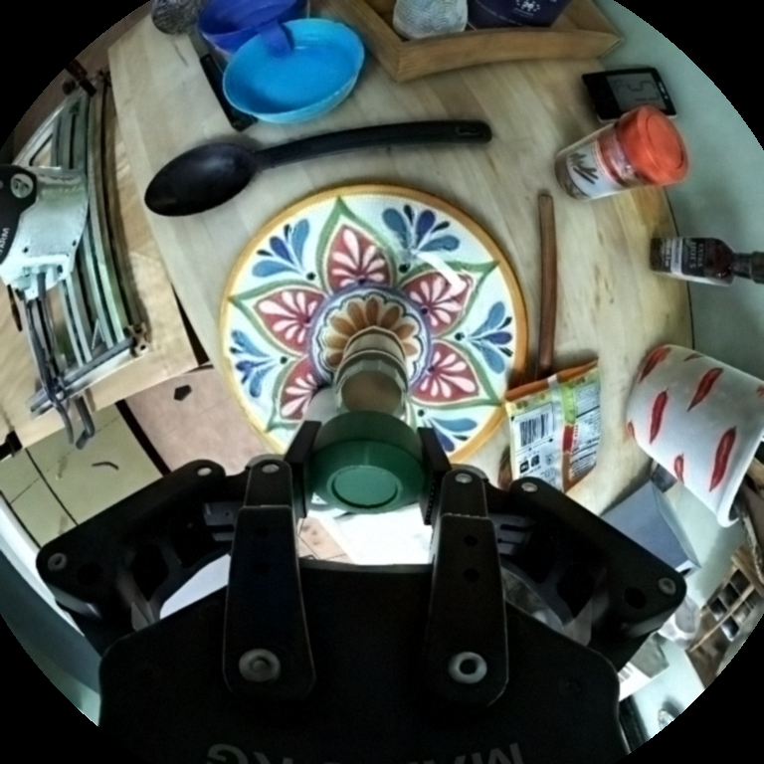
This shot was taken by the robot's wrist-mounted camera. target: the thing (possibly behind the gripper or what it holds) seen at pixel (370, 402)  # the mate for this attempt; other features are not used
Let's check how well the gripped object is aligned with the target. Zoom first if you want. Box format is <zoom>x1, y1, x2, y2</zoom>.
<zoom>280, 320, 470, 510</zoom>
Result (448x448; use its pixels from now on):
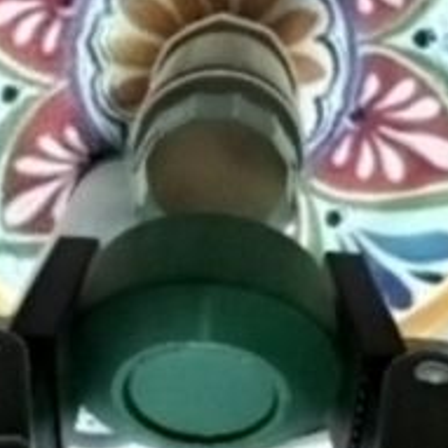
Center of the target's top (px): (215, 192)
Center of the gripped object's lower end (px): (207, 309)
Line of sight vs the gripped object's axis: 45.3 deg
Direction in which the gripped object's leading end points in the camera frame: [0.02, -0.53, 0.85]
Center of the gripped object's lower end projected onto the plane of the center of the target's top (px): (214, 216)
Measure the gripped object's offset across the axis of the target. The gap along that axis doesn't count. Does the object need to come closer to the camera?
Yes.
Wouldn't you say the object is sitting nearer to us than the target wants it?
No
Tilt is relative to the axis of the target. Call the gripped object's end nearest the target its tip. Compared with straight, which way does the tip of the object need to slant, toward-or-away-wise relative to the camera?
Away from the camera
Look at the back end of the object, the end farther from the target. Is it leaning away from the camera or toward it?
Away
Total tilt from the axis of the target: 13.1 deg
